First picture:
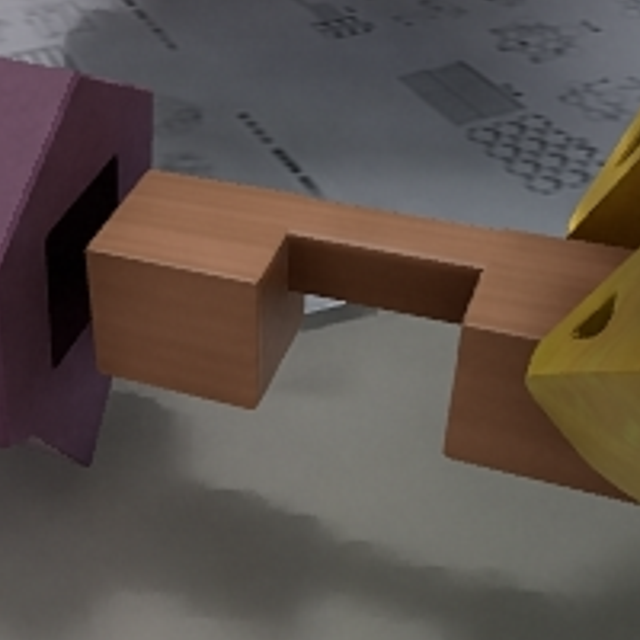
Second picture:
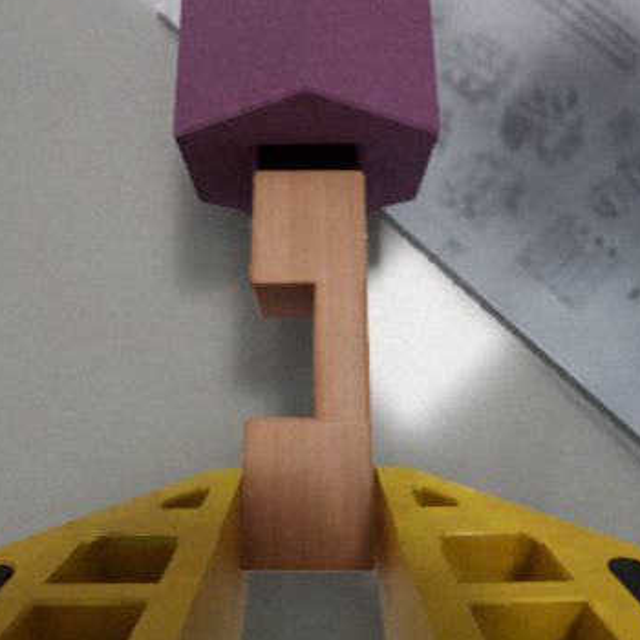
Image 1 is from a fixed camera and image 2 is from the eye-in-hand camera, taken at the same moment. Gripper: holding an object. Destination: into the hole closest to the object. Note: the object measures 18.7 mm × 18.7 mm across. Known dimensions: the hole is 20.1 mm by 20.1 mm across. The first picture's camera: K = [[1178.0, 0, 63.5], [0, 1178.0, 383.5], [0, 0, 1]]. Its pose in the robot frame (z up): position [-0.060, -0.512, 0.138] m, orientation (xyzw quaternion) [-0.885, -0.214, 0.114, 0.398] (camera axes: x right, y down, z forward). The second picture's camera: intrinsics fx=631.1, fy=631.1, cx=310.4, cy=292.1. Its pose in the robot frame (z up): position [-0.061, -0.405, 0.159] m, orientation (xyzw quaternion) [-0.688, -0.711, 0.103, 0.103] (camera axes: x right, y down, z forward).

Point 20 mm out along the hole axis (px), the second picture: [308, 275]

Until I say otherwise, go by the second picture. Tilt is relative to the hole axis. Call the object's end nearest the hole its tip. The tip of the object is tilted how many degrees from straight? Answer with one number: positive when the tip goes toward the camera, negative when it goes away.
-3.5°

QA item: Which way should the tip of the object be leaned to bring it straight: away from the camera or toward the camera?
The tip should be leaned 3.5° toward the camera.
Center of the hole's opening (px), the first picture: [84, 262]
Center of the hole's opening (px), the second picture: [307, 171]
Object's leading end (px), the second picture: [309, 195]
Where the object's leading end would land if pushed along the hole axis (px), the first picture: [86, 261]
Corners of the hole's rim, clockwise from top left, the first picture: [117, 151], [118, 282], [52, 373], [44, 237]
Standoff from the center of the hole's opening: 4.7 mm

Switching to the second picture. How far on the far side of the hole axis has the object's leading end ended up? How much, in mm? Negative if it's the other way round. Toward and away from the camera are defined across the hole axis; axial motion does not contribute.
0.2
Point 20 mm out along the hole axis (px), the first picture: [239, 300]

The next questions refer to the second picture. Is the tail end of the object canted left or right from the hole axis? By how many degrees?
Left, 0.7 degrees
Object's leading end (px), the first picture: [121, 270]
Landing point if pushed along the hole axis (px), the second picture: [309, 172]
